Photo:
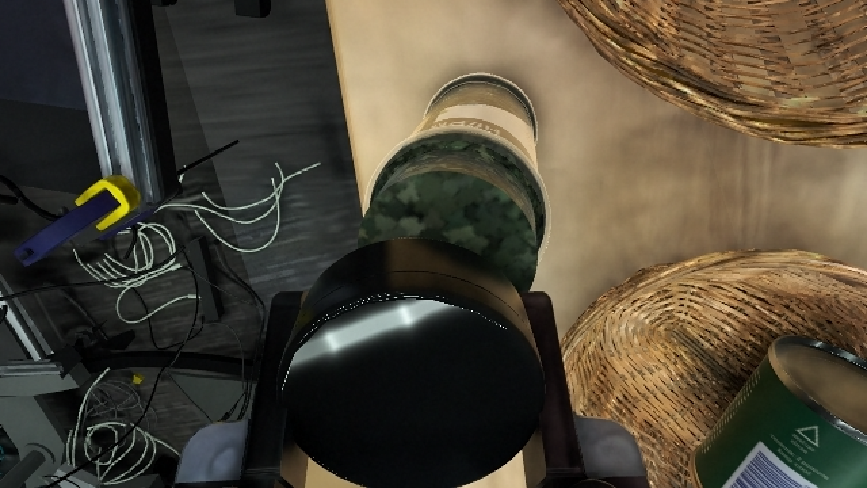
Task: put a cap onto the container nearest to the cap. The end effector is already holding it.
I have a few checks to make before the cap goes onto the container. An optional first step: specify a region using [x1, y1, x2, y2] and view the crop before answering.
[230, 78, 640, 488]
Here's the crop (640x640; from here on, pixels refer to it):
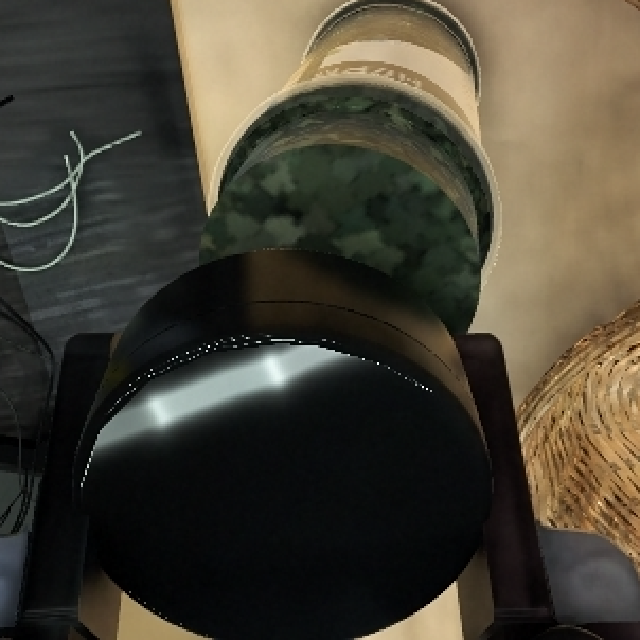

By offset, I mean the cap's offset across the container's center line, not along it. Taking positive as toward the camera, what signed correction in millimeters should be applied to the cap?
+14.3 mm

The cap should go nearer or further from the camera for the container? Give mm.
Nearer, 14.3 mm.

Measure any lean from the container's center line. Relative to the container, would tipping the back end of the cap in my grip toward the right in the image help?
No
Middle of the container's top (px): (336, 280)
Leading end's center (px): (287, 408)
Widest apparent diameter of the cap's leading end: 359 px
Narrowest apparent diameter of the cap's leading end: 290 px
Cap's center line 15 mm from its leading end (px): (284, 484)
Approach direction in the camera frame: [0.15, -0.44, 0.89]
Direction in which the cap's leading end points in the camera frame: [-0.01, -0.45, 0.90]
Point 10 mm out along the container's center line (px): (327, 314)
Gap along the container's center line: 13.5 mm
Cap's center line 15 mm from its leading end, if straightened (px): (265, 483)
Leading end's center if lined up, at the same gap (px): (323, 328)
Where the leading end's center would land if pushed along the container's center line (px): (303, 355)
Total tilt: 9°
